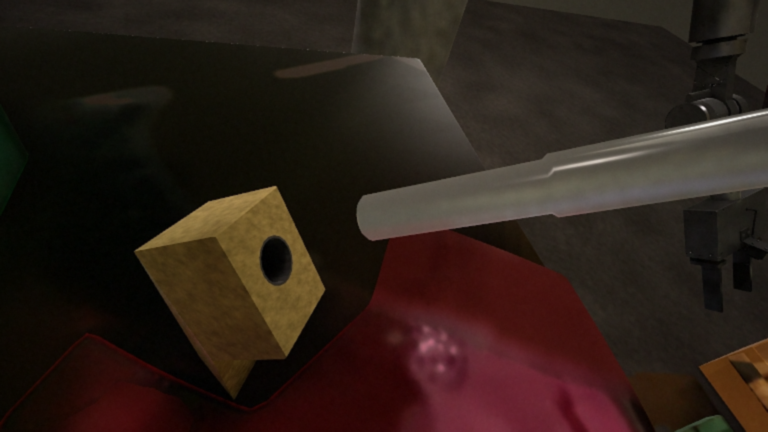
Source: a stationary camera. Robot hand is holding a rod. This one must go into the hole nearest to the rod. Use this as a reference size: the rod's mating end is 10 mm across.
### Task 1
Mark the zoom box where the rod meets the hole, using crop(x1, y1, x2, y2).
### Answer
crop(170, 42, 560, 432)
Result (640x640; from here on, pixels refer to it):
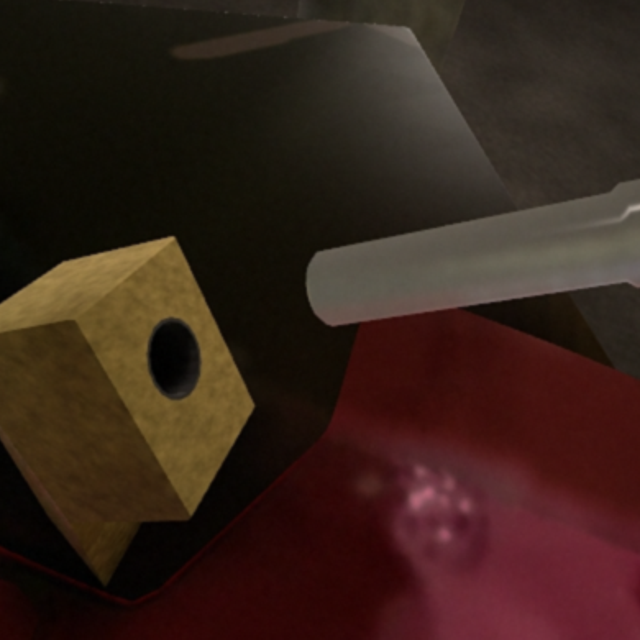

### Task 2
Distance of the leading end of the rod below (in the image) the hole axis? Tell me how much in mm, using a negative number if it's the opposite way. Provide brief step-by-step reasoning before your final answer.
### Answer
Leading end at [319, 289], hole at [175, 358]
Gap along the axis ≈ 22.2 mm
Pushed straight in, it lands at [181, 313]
Its miss has a component of 43.0 px toward the top of the picture
Scale that way ≈ 7.0 px/mm
Offset = 43.0 / 7.0 = 6.1 mm
Answer: -6.1

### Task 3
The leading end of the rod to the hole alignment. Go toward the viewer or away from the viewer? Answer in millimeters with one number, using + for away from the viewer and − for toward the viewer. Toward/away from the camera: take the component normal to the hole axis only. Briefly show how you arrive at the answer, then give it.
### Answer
Leading end at [319, 289], hole at [175, 358]
Gap along the axis ≈ 22.2 mm
Pushed straight in, it lands at [181, 313]
Its miss has a component of 12.2 px away from the viewer
Scale that way ≈ 4.47 px/mm
Offset = 12.2 / 4.47 = 2.7 mm
Answer: -2.7
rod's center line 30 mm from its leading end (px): [558, 247]
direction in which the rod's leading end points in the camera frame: [-0.92, 0.16, 0.35]
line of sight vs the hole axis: 52°
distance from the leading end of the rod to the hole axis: 6.7 mm
